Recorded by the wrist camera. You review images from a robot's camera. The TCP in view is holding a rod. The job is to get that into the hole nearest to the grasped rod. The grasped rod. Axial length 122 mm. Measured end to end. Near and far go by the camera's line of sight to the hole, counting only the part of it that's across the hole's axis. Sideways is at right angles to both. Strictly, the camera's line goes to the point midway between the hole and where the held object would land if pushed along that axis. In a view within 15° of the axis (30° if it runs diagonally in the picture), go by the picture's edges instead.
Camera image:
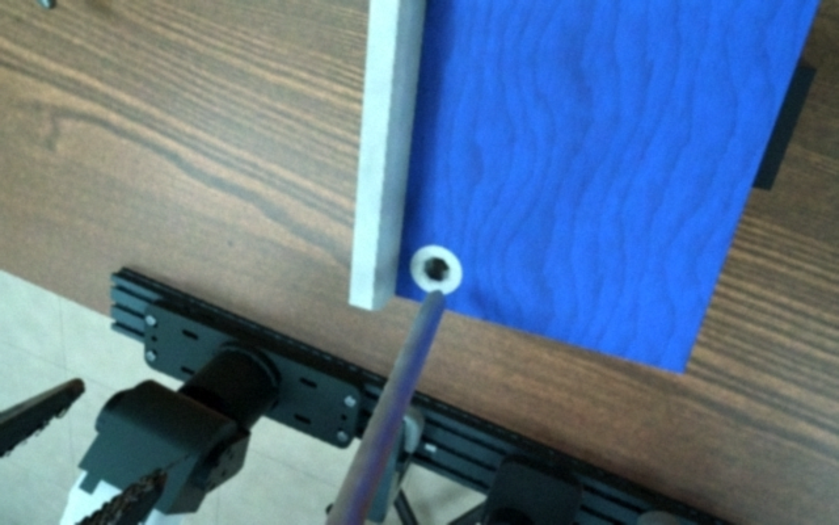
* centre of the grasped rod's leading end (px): (438, 293)
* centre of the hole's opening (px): (435, 270)
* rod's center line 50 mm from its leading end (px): (399, 388)
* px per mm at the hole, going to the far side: 2.6
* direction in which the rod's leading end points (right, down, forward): [0.22, -0.44, 0.87]
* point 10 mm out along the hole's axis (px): (426, 283)
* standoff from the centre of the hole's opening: 11.8 mm
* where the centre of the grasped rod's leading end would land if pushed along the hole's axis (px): (449, 277)

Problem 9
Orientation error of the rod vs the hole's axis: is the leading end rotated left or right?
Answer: left

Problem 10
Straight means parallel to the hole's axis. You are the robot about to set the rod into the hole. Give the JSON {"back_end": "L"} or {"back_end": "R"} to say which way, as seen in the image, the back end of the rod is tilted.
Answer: {"back_end": "R"}

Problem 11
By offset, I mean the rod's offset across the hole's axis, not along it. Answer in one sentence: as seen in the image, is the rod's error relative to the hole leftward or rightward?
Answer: Its error is rightward.
